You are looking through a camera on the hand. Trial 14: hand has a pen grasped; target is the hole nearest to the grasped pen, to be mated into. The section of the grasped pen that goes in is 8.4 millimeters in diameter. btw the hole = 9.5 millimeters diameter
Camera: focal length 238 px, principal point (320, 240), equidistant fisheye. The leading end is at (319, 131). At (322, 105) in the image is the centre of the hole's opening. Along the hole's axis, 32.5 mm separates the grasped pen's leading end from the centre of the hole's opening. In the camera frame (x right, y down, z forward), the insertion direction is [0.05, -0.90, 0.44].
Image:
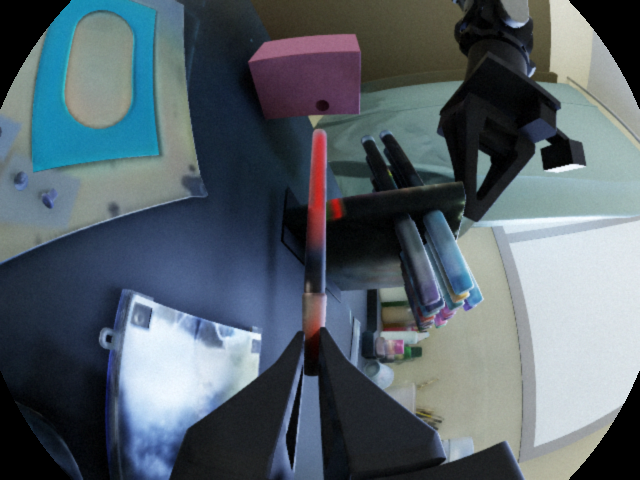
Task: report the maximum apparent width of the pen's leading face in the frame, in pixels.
13 px

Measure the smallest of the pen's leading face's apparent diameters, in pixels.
8 px

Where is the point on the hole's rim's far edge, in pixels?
(321, 111)

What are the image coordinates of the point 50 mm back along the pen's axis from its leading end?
(316, 212)

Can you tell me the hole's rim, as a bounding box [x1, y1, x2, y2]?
[315, 100, 329, 111]

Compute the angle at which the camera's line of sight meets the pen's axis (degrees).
52°

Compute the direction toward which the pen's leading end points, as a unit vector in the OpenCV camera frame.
[0.03, -0.98, 0.21]

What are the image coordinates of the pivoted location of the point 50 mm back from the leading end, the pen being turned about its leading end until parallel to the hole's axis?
(314, 200)

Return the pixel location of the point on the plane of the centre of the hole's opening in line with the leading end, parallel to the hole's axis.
(322, 103)

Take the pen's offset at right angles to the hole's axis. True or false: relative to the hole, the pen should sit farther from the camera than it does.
True

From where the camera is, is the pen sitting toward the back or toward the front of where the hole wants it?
front

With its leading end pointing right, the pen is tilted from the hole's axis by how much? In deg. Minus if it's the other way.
-2

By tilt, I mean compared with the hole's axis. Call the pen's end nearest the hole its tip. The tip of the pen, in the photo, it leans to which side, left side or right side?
left

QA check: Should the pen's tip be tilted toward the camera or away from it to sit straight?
The tip should be tilted 14° away from the camera.
